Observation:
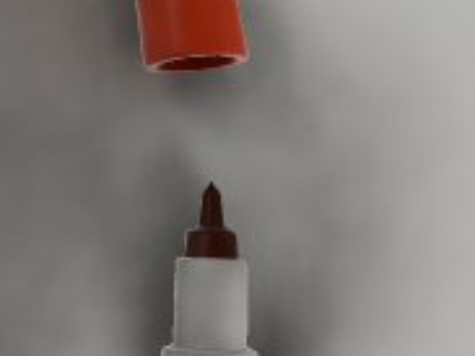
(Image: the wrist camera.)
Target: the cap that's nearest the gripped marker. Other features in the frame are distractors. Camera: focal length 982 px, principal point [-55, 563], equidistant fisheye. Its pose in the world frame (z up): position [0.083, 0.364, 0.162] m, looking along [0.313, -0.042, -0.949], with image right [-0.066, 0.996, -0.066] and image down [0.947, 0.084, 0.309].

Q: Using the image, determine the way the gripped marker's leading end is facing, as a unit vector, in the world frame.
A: [-1.00, -0.08, 0.00]
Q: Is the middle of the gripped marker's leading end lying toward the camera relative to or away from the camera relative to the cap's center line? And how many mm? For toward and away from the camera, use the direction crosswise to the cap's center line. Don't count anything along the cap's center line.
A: Hard to tell from this view: probably between 5.0 mm toward and 6.0 mm away. A closer look or another angle would help.
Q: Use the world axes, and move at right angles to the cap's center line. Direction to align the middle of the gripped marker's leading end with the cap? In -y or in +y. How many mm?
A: +y, 0.6 mm
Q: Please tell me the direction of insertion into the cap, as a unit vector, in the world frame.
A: [-0.98, -0.21, 0.00]
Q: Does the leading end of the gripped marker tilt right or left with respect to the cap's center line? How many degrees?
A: right, 6.8°
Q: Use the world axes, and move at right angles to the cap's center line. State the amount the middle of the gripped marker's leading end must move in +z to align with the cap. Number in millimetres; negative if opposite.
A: -1.7
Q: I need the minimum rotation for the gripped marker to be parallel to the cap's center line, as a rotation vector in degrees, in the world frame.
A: [0, 1, 7]
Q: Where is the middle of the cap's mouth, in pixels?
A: [196, 63]
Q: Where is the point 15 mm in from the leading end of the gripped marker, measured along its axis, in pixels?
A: [211, 277]
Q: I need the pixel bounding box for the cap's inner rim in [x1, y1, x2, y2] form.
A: [158, 56, 235, 70]
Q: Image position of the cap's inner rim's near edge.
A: [195, 57]
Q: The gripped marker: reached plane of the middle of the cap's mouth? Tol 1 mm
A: no
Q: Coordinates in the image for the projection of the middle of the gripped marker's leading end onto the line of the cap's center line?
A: [213, 181]
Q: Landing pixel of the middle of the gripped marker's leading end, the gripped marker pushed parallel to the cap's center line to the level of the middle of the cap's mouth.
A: [194, 62]
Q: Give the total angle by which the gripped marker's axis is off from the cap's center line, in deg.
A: 7.1°
